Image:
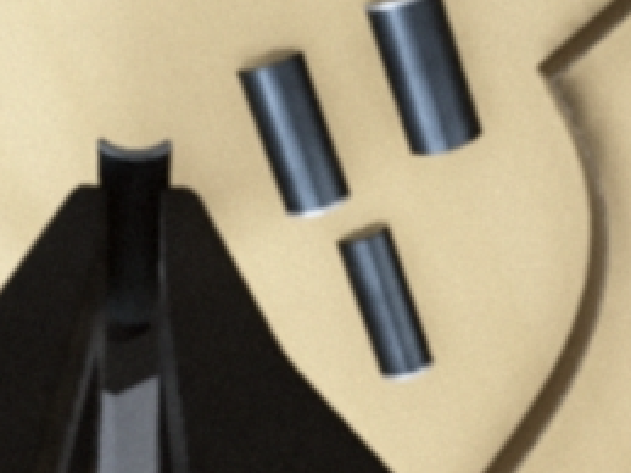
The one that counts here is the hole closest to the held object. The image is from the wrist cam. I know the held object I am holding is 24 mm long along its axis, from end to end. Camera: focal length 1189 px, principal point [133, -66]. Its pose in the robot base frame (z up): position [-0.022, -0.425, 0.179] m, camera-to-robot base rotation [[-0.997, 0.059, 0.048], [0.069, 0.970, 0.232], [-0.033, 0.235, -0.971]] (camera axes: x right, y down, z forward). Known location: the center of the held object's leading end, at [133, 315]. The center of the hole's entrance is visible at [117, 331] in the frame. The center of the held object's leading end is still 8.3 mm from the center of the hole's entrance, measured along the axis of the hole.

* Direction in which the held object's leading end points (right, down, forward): [0.00, 0.82, 0.57]
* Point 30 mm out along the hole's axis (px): [116, 129]
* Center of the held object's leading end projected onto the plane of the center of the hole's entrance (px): [133, 366]
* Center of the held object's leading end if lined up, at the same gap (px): [117, 280]
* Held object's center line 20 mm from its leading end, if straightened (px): [134, 176]

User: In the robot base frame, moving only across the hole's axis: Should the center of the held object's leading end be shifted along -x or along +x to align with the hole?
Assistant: +x

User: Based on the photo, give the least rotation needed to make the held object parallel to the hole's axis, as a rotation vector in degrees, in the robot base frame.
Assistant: [1, 0, 0]

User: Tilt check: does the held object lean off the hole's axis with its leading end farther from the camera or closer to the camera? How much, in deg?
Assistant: Farther, 1°

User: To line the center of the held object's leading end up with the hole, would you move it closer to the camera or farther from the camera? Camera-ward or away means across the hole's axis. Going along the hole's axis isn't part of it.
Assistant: Farther

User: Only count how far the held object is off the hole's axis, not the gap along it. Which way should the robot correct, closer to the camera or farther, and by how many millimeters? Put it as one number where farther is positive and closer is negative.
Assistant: +4.5 mm

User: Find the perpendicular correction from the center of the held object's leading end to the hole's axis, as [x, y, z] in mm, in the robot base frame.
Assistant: [1.7, -1.7, -4.1]

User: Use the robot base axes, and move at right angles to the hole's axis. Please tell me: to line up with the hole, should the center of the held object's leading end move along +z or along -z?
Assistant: -z
